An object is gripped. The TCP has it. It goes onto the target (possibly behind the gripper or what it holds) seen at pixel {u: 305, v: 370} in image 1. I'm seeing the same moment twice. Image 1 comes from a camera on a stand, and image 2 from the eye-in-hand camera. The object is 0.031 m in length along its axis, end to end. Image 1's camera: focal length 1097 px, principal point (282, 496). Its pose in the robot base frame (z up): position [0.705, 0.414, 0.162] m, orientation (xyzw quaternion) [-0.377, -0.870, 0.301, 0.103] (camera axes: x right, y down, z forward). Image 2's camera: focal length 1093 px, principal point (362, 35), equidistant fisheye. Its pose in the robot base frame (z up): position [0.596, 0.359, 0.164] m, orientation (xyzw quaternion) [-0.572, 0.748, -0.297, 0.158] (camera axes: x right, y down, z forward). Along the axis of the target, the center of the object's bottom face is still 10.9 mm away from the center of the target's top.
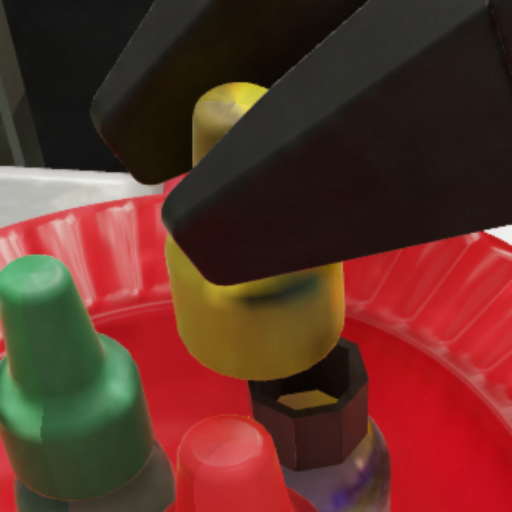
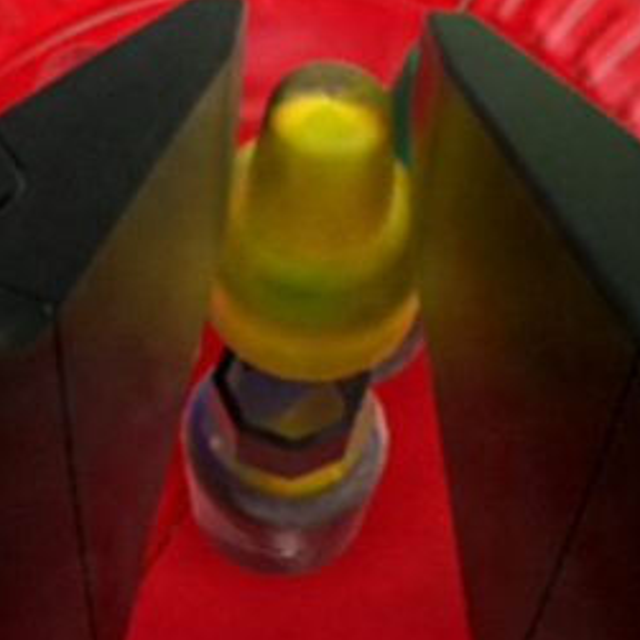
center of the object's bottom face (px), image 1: (261, 321)
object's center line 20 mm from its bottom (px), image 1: (248, 187)
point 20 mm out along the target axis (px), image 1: (300, 252)
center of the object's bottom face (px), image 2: (308, 286)
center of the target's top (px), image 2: (292, 376)
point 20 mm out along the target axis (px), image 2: (302, 296)
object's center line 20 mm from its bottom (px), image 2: (322, 180)
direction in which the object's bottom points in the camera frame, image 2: [-0.10, 0.63, 0.77]
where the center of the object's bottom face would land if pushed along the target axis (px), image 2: (301, 330)
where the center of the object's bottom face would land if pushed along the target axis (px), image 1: (266, 382)
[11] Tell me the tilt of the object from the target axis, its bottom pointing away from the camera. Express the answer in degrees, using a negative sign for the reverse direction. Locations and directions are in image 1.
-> 0
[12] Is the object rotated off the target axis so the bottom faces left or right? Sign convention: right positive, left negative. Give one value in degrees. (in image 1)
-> 0
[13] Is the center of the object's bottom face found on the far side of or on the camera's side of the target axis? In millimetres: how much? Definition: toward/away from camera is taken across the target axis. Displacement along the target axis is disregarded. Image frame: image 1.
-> 1.6 mm to the camera's side
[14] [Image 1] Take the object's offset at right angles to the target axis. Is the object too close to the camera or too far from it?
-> Too close
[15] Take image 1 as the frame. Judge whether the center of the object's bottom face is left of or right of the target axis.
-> left
